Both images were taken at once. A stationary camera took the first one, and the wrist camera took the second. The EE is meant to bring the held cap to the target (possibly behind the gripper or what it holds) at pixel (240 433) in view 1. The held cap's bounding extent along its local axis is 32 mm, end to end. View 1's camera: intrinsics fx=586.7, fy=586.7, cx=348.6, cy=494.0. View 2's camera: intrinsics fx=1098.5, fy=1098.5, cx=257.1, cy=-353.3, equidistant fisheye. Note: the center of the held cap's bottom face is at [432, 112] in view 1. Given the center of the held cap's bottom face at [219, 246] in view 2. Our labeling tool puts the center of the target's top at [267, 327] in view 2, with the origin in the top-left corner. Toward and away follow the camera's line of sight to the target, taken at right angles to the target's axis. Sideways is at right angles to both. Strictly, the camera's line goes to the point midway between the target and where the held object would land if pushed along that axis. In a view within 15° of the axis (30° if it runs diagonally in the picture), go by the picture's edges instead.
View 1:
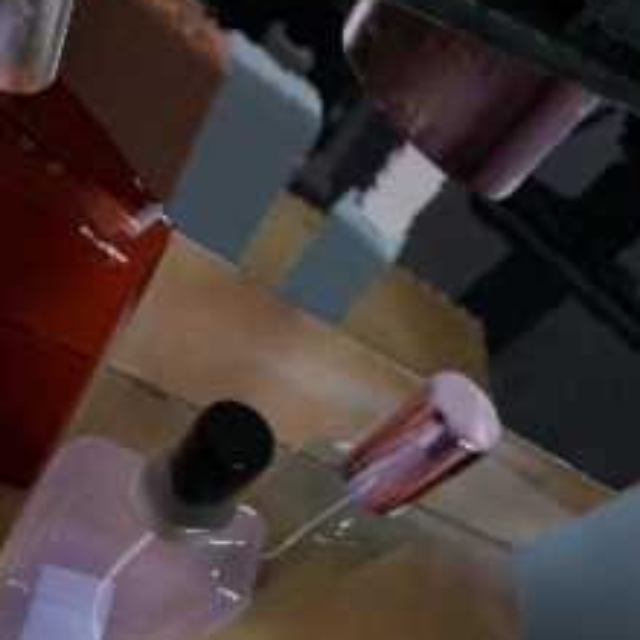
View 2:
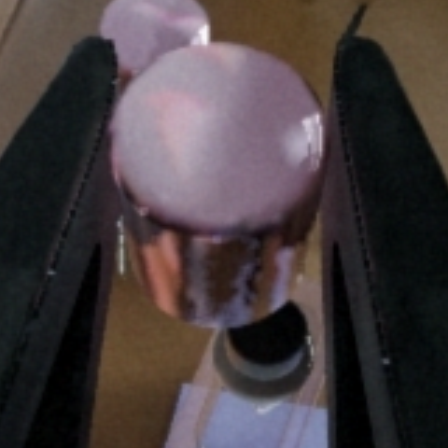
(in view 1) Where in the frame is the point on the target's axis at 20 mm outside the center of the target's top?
[324, 338]

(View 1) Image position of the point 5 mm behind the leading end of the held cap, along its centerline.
[474, 56]

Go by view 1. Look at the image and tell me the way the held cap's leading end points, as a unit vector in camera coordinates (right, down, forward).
[-0.58, 0.44, 0.69]

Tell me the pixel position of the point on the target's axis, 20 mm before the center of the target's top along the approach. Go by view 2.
[273, 286]

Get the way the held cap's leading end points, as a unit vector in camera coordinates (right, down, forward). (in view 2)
[-0.03, 0.77, 0.63]

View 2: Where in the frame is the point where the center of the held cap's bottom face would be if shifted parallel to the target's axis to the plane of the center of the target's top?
[219, 341]

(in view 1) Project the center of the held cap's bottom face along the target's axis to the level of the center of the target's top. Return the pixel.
[220, 388]

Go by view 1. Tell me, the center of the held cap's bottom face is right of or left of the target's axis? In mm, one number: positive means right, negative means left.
-6

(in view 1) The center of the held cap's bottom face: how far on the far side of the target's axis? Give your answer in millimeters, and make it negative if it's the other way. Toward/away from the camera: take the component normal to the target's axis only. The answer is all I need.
4

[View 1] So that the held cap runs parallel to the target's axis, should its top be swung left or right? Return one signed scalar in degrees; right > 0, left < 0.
0

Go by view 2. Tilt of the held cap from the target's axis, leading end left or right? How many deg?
0 degrees
